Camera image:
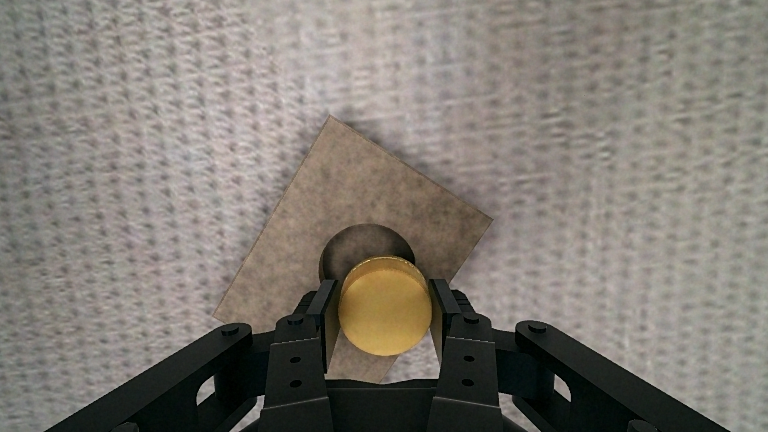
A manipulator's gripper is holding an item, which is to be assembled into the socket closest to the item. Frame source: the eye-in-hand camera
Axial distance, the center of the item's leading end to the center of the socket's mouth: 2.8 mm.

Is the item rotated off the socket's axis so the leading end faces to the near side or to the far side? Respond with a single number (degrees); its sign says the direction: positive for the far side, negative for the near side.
-1

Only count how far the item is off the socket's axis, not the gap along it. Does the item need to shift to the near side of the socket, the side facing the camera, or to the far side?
near

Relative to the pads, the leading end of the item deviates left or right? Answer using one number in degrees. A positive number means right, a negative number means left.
-1

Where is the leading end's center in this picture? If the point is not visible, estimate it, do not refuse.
(384, 296)

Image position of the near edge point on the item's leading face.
(386, 254)

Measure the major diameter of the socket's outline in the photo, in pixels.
99

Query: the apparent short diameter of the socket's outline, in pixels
94

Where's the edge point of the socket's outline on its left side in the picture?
(318, 269)

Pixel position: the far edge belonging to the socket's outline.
(365, 317)

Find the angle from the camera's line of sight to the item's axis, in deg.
24

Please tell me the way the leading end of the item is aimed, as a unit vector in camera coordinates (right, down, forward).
[-0.01, -0.19, 0.98]

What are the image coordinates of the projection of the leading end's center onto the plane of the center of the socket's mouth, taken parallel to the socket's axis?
(384, 293)
